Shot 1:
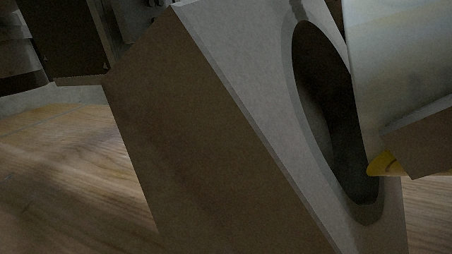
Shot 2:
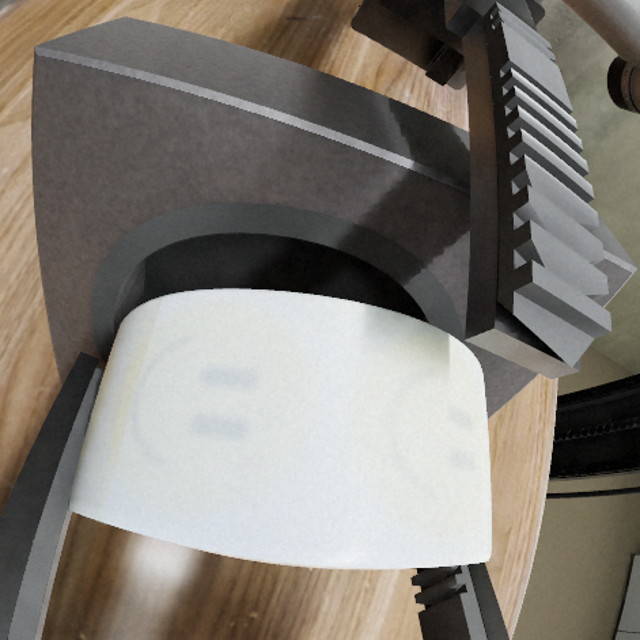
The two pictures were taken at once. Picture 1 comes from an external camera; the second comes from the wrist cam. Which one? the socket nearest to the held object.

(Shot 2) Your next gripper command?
Tilt the held object's tail end 15° towards the camera, pivoting on its leading end. Move the held object 5.7 mm left and 5.6 mm away from the camera. Then push it straight in.
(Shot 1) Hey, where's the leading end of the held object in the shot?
(356, 79)
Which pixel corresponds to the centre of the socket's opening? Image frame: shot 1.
(342, 108)
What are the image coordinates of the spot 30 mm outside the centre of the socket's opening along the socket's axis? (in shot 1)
(451, 72)
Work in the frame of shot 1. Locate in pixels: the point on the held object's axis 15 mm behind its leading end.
(409, 68)
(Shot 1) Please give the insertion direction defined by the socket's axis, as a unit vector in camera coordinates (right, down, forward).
[-0.71, 0.29, 0.65]
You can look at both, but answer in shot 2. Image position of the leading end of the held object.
(293, 388)
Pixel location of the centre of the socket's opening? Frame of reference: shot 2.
(265, 370)
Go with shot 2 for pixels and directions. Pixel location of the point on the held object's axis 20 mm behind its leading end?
(277, 497)
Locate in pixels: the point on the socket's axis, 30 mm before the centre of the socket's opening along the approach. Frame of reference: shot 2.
(237, 510)
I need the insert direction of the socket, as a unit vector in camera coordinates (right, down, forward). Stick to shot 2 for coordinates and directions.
[0.11, -0.59, 0.80]
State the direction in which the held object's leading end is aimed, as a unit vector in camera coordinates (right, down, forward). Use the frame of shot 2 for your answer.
[0.13, -0.77, 0.62]
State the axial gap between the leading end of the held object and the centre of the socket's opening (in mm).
7.2
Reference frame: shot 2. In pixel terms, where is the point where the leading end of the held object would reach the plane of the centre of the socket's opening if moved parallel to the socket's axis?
(297, 358)
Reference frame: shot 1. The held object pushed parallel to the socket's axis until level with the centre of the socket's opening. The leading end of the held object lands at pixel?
(335, 87)
